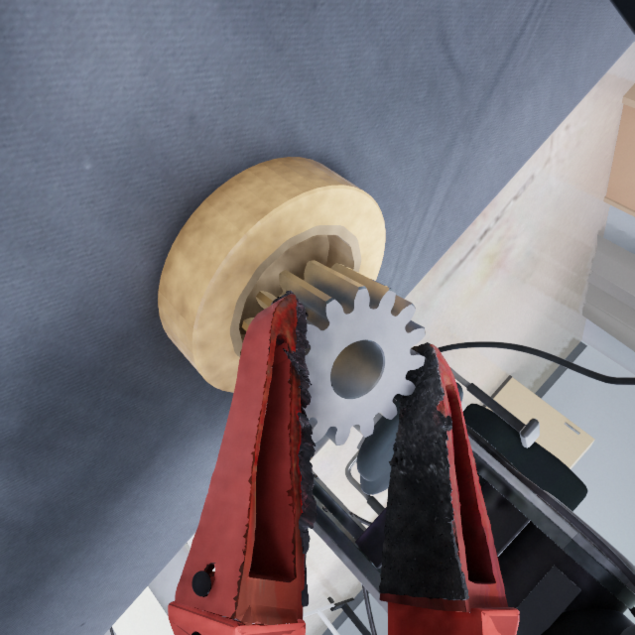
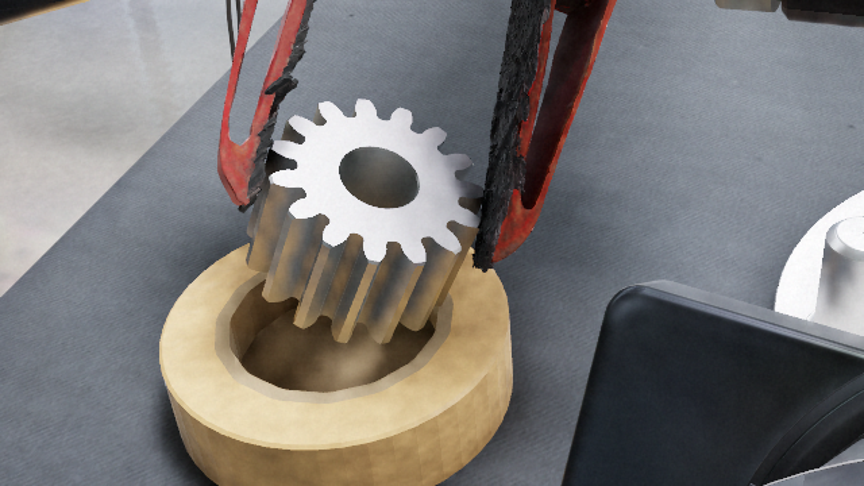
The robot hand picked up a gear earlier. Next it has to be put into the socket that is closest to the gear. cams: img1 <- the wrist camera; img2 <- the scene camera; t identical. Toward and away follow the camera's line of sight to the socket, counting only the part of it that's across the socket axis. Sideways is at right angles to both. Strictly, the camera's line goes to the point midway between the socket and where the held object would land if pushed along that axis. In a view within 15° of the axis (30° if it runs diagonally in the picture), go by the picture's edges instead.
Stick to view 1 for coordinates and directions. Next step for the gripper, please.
Tilt the gear's tail end 3° toward the bottom of the picture and 24° away from the viewer, pivoting on its leading end. Move the gear 5.5 mm toward the top of the picture and 2.5 mm away from the viewer. Then slide it straight in.
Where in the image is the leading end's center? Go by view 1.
(310, 333)
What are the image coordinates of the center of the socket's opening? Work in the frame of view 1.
(300, 299)
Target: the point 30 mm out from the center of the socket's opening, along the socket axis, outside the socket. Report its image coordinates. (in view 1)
(371, 360)
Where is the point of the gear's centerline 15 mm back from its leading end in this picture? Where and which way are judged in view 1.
(337, 353)
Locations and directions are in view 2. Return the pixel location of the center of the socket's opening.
(333, 318)
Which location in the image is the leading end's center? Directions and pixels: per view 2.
(347, 259)
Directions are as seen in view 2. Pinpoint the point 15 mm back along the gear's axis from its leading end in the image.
(366, 212)
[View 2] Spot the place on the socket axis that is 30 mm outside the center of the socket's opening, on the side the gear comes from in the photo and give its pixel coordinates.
(312, 199)
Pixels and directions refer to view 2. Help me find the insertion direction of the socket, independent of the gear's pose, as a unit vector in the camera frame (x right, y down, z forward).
[0.08, 0.80, 0.60]
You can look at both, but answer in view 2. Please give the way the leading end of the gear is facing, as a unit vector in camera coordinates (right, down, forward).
[-0.29, 0.63, 0.72]
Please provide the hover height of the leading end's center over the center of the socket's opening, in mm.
11.7
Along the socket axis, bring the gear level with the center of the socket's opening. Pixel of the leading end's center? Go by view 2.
(355, 303)
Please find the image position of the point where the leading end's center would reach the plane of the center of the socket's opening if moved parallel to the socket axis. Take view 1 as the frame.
(284, 309)
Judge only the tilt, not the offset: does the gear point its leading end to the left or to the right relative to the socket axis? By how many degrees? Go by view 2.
19° left
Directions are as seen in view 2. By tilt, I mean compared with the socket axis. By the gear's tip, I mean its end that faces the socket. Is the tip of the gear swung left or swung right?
It's swung left.
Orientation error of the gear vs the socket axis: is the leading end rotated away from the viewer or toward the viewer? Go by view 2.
Away
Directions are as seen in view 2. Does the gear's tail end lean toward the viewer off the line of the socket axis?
Yes
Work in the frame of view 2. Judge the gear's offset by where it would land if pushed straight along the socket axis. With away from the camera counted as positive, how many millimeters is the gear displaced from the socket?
3.5 mm
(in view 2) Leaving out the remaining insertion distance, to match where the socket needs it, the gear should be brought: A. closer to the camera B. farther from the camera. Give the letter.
A
